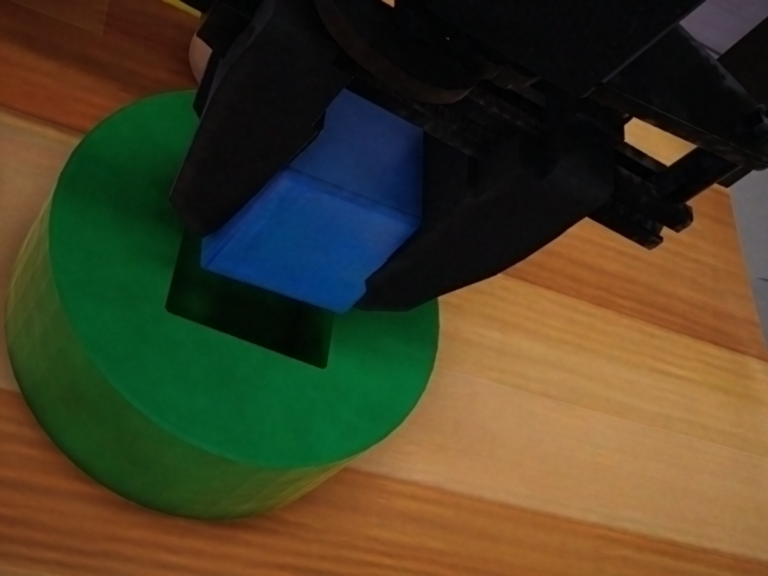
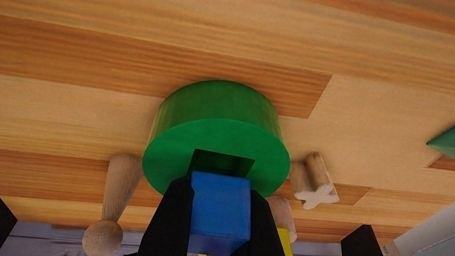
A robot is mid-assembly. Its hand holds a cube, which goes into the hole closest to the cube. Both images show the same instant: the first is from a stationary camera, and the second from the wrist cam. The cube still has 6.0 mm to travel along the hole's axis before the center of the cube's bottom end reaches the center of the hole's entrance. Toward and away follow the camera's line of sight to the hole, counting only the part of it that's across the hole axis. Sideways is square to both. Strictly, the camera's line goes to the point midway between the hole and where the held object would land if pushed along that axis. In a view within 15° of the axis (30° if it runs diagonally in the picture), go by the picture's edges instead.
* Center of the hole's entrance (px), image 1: (262, 264)
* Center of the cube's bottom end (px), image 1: (273, 225)
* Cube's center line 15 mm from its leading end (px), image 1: (316, 178)
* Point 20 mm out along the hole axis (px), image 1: (311, 209)
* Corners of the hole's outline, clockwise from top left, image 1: (201, 161), (347, 224), (326, 370), (164, 310)
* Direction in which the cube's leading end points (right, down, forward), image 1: [-0.56, 0.50, 0.66]
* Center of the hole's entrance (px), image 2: (217, 174)
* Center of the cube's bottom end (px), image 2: (217, 188)
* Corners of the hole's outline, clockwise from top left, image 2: (194, 148), (256, 159), (234, 194), (182, 186)
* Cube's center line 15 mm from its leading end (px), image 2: (214, 216)
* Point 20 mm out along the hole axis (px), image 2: (216, 208)
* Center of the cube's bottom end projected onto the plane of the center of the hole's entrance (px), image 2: (217, 179)
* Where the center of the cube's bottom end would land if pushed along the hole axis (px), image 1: (259, 241)

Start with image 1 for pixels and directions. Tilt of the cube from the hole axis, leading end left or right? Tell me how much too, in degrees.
Left, 1°

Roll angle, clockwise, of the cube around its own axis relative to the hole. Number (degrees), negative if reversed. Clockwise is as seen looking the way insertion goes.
-7

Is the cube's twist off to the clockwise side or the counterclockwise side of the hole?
counterclockwise

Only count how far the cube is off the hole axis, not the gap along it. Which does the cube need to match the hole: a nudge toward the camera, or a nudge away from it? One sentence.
It needs a nudge toward the camera.

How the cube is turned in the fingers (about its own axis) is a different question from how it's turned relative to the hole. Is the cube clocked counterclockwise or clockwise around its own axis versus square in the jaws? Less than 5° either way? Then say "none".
Counterclockwise

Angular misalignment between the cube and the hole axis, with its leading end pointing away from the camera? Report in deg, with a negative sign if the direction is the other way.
-6
